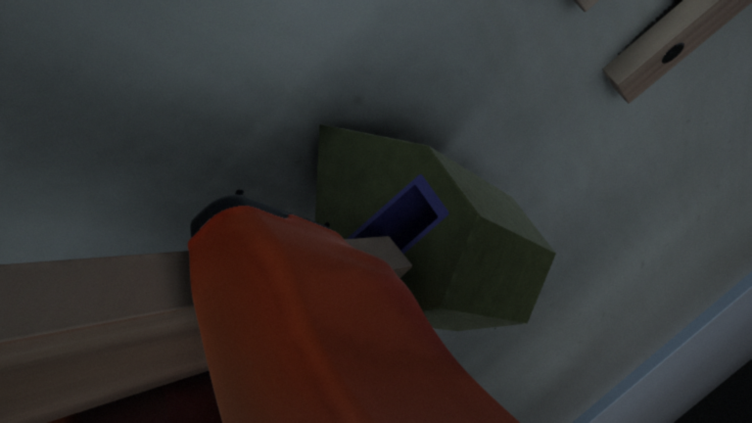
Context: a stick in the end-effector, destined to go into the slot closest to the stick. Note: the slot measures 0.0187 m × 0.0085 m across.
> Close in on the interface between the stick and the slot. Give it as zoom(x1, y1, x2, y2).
zoom(210, 93, 540, 423)
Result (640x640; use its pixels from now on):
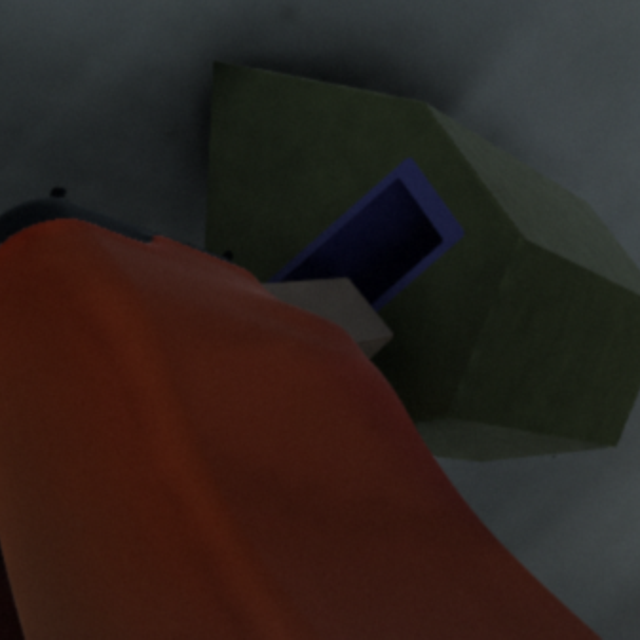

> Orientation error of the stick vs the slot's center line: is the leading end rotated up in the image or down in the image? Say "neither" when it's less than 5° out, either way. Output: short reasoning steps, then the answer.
Leading end at [308, 365]
10 mm back along its center line: [262, 374]
If it were straight, that would be at [253, 353]
The difference has a component of 17.7 px down in the image
At about 11.24 px/mm, that's 17.7 / 11.24 = 1.6 mm
Its rear end leans asin(1.6 / 10) = 9° that way, so its leading end points up in the image
Final answer: Up

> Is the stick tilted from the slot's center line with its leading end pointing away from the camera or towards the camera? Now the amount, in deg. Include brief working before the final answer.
Leading end at [308, 365]
10 mm back along its center line: [262, 374]
If it were straight, that would be at [253, 353]
The difference has a component of 13.1 px towards the camera
At about 9.46 px/mm, that's 13.1 / 9.46 = 1.4 mm
Its rear end leans asin(1.4 / 10) = 8° that way, so its leading end points away from the camera
Final answer: Away, 8°

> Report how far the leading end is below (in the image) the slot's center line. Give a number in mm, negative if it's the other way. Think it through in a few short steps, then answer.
Leading end at [308, 365], slot at [351, 269]
Gap along the axis ≈ 4.0 mm
Pushed straight in, it lands at [328, 369]
Its miss has a component of 102.3 px down in the image
Scale that way ≈ 10.19 px/mm
Offset = 102.3 / 10.19 = 10.0 mm
Final answer: 10.0

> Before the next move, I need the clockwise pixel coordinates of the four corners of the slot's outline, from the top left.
[263, 295], [398, 176], [444, 241], [304, 361]

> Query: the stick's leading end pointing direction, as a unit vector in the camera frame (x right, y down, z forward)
[0.40, 0.00, 0.91]
